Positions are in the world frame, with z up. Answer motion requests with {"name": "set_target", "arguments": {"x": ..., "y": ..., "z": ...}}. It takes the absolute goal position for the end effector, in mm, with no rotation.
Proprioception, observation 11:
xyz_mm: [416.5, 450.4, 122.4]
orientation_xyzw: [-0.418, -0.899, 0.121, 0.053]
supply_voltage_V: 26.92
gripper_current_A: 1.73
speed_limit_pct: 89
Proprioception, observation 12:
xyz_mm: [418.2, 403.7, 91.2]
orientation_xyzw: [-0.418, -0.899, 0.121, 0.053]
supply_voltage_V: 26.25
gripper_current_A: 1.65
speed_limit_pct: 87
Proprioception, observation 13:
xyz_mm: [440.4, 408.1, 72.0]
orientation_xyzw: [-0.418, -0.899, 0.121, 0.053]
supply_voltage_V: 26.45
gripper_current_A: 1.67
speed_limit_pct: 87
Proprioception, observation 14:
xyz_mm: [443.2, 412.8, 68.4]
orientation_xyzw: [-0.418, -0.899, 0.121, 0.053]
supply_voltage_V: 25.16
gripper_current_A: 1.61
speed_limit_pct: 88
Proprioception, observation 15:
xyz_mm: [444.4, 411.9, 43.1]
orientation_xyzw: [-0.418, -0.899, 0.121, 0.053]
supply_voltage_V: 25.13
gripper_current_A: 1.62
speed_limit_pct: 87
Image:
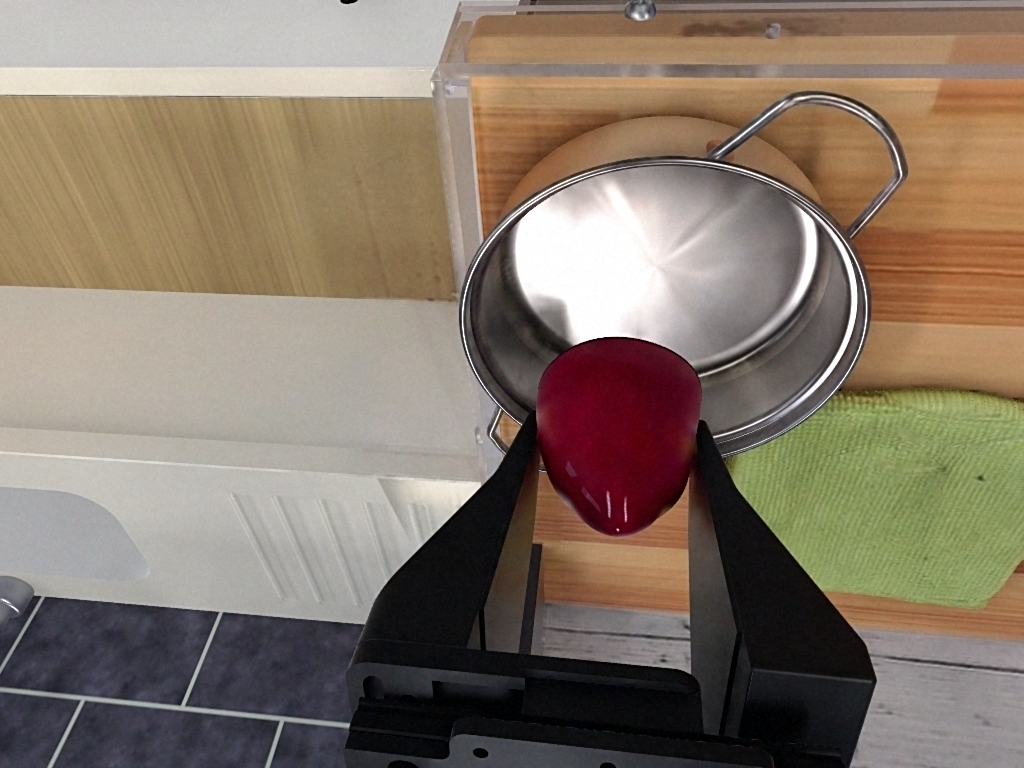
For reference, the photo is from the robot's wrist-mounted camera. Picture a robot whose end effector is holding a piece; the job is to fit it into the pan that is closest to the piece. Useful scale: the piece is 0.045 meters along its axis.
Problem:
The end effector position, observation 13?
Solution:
[440.4, 408.1, 72.0]
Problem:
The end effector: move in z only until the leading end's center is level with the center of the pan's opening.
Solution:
{"name": "set_target", "arguments": {"x": 444.4, "y": 411.9, "z": 40.8}}
